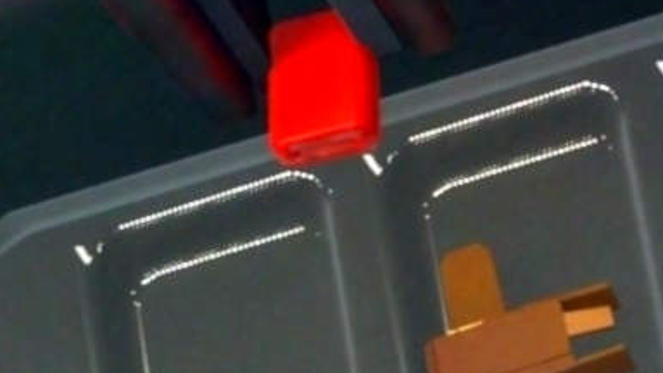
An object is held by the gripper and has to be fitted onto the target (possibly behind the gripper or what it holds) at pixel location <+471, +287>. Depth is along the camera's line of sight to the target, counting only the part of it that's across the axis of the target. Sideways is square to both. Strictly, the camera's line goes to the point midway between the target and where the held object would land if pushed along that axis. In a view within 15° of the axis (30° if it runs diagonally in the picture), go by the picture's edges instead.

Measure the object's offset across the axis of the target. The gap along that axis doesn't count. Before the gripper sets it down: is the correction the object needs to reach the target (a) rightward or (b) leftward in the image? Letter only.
a
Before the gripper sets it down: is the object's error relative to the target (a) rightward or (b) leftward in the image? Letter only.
b
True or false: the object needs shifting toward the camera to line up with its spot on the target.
True
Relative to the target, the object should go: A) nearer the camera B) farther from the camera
A
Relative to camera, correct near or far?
Near
